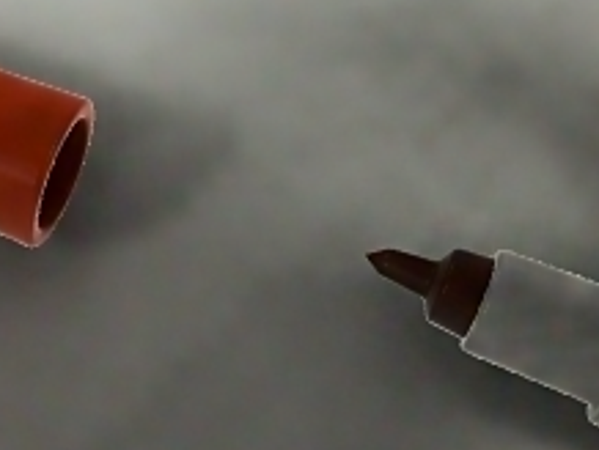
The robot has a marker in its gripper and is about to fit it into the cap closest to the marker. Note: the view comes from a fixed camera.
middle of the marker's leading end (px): (365, 254)
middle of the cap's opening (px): (64, 174)
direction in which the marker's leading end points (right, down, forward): [-0.92, -0.36, 0.16]
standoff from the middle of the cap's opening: 31.4 mm
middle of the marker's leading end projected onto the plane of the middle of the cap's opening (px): (81, 146)
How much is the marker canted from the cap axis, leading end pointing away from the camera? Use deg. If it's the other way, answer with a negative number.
0
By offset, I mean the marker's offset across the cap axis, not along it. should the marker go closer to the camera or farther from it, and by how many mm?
closer to the camera, 2.9 mm
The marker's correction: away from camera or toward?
Toward the camera.
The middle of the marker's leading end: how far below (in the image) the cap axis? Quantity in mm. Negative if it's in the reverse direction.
-3.4
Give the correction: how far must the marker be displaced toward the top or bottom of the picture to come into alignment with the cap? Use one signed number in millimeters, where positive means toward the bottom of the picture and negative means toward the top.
+3.4 mm
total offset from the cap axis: 4.5 mm
